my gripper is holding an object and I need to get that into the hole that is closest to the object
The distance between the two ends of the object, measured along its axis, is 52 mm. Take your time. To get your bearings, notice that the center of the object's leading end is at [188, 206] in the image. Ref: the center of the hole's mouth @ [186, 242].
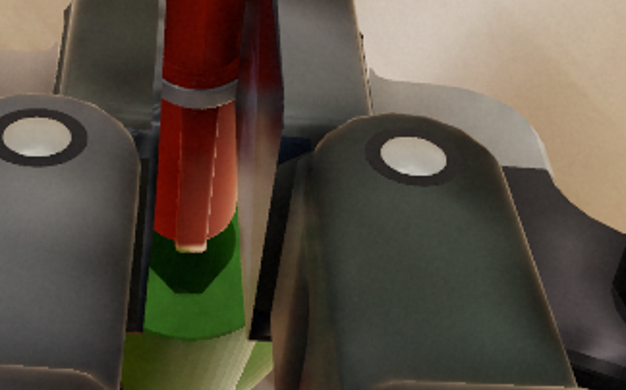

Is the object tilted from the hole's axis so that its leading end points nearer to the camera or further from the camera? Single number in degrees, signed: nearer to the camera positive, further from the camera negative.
-1

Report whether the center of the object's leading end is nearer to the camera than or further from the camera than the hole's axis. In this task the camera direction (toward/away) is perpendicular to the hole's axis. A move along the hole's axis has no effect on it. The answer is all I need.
Nearer

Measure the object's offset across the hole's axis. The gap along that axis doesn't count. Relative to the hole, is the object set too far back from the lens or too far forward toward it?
Too far forward toward the lens, 4.6 mm.

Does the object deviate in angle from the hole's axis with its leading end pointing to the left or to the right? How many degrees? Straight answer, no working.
5 degrees right

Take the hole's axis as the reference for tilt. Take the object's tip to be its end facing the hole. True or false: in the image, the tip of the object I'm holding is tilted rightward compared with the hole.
True

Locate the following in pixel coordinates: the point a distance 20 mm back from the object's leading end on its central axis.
[194, 119]

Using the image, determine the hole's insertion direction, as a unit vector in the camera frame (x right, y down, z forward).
[-0.13, 0.46, 0.88]

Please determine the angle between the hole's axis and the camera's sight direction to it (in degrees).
26

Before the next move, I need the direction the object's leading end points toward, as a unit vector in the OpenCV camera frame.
[-0.04, 0.46, 0.89]

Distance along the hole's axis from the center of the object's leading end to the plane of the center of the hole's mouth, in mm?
18.5 mm

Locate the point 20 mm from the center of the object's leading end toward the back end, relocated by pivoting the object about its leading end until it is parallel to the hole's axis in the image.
[210, 119]

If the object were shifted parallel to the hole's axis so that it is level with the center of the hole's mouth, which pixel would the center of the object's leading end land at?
[172, 270]
